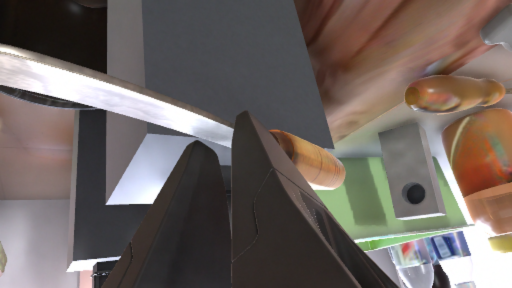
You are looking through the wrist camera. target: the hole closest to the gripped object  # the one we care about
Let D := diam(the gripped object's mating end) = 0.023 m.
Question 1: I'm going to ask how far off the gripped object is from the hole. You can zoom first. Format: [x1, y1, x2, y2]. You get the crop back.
[200, 48, 440, 288]
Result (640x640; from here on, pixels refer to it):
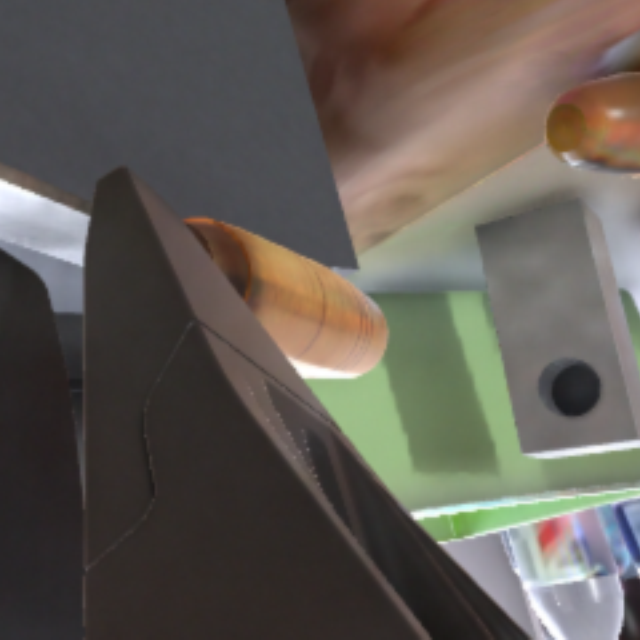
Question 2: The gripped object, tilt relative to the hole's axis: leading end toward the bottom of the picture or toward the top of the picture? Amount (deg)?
Up, 4 degrees
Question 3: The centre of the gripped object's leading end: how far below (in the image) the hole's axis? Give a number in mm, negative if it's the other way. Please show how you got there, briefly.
Leading end at (343, 334), hole at (568, 387)
Gap along the axis ≈ 198.5 mm
Pushed straight in, it lands at (563, 405)
Its miss has a component of 17.9 px toward the bottom of the picture
Scale that way ≈ 2.5 px/mm
Offset = 17.9 / 2.5 = 7.2 mm
Final answer: 7.2
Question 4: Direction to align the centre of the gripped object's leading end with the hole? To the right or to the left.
Right
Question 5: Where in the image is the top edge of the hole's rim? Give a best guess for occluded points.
(564, 357)
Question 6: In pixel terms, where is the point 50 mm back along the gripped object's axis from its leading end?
(269, 307)
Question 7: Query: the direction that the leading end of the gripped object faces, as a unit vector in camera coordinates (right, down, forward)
[0.47, 0.18, 0.87]
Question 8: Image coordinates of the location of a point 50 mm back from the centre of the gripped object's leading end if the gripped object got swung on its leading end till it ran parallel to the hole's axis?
(228, 296)
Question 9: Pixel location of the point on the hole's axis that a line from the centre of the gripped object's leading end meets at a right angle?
(352, 303)
